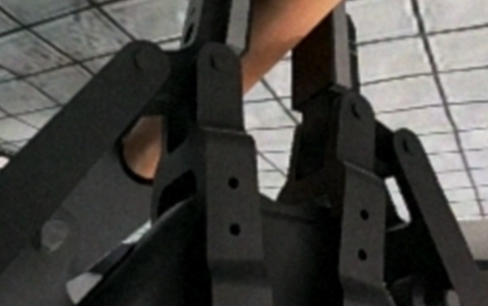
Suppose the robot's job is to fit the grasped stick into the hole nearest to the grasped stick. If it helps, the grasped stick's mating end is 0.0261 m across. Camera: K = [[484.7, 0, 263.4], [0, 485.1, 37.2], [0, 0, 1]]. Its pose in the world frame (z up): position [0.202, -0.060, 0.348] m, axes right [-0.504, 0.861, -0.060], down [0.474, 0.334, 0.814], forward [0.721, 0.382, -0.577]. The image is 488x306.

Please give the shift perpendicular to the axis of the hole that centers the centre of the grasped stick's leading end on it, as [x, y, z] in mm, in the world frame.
[0.0, 0.8, 0.2]
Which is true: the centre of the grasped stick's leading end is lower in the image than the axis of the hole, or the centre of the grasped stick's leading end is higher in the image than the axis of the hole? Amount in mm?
0.2 mm higher
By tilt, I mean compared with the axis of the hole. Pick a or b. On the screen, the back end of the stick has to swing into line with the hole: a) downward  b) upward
a
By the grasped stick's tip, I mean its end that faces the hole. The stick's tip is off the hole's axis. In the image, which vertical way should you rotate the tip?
Up
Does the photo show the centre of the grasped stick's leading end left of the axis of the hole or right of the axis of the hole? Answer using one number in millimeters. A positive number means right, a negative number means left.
-0.8
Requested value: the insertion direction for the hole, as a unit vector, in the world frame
[1.00, 0.00, 0.00]
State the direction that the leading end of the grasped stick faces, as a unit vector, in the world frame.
[1.00, 0.01, 0.09]
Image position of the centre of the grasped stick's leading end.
(149,152)
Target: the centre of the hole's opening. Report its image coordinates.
(149,154)
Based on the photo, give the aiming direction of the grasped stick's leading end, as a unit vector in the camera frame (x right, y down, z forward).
[-0.50, 0.55, 0.67]
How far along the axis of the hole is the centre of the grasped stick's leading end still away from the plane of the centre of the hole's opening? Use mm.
3.0 mm
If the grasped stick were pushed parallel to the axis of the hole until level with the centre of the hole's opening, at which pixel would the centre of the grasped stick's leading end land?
(147,154)
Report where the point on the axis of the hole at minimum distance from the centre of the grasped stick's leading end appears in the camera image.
(151,152)
